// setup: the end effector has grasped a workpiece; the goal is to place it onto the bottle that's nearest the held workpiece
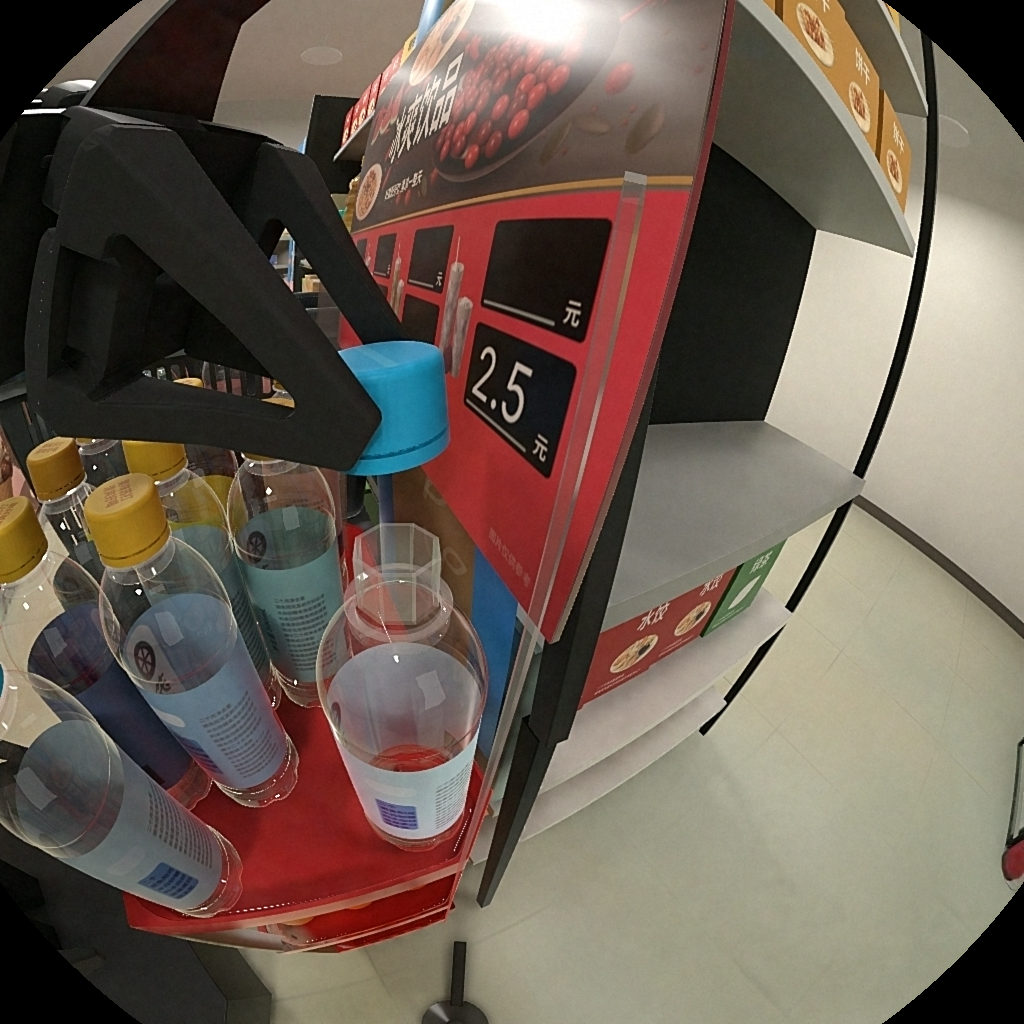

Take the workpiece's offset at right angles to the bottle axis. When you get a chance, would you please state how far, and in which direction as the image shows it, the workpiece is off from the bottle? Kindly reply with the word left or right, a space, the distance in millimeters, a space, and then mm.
left 3 mm

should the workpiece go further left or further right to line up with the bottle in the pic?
further right

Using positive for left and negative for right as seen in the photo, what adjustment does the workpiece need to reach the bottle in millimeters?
-3 mm

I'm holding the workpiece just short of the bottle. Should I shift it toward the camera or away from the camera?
I should shift it toward the camera.

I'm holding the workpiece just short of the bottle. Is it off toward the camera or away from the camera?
It's off away from the camera.

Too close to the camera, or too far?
Too far.

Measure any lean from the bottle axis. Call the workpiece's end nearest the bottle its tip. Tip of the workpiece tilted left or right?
Right

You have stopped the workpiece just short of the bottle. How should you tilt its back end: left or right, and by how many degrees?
Right, 9°
